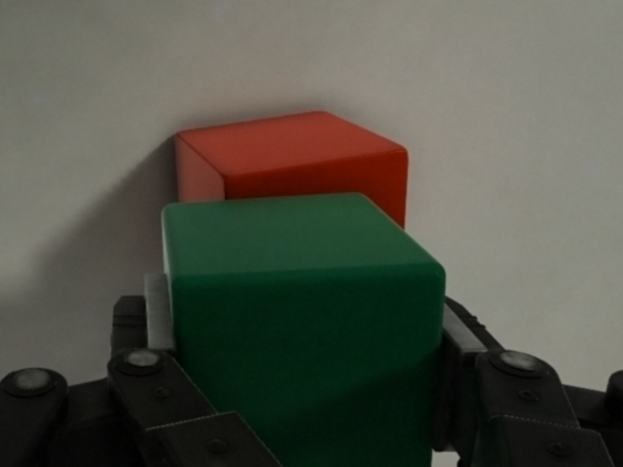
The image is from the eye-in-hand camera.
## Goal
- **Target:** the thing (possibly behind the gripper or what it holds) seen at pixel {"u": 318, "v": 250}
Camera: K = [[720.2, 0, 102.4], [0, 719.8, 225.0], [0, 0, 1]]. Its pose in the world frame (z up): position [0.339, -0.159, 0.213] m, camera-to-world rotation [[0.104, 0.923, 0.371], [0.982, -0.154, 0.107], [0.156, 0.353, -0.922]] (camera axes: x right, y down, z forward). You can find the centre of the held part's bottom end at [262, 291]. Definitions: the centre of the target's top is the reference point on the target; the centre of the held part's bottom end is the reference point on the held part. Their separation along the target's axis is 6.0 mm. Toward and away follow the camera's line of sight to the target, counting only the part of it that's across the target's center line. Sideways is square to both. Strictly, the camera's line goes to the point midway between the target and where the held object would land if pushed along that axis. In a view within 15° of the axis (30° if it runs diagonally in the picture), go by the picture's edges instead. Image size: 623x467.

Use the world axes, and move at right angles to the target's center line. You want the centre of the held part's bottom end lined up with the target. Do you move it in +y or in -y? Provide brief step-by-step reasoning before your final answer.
Move right ≈ 17.5 mm, along [-0.61, 0.79, 0.00]
Move away from the camera ≈ 6.4 mm, along [0.79, 0.61, 0.00]
y: 17.5 × 0.79 + 6.4 × 0.61 = 17.7 mm
So: +y
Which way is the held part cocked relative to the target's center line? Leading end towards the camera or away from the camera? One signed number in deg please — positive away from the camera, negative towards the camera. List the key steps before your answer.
Leading end at [262, 291]
50 mm back along its center line: [305, 397]
If it were straight, that would be at [356, 405]
The difference has a component of 36.0 px towards the camera
At about 4.16 px/mm, that's 36.0 / 4.16 = 8.7 mm
Its rear end leans asin(8.7 / 50) = 10° that way, so its leading end points away from the camera
So: 10
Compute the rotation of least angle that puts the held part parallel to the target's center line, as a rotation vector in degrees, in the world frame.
[-11, 4, 0]
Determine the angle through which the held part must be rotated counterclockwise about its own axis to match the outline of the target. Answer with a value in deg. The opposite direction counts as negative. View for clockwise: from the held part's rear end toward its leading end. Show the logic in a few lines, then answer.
Across its leading end, its midline runs from [165, 295] to [360, 286]
Matched to the target, that would run from [165, 298] to [360, 283]
So it's rolled about 2° clockwise
So: 2
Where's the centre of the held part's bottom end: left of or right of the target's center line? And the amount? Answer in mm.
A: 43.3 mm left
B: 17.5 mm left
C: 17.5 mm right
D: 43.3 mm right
B
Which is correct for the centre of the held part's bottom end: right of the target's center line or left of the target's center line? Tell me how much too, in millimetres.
left, 17.5 mm
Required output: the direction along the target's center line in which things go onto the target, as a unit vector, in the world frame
[0.00, 0.00, -1.00]
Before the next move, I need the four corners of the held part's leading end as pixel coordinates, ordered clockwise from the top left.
[160, 201], [364, 190], [356, 374], [170, 382]
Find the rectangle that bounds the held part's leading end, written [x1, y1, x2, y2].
[160, 190, 364, 382]
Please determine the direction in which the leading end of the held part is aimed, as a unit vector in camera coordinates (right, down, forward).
[0.05, -0.31, 0.95]
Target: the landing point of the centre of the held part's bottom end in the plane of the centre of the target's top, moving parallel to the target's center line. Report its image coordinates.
[253, 281]
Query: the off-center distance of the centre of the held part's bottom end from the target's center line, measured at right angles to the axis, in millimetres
18.6 mm
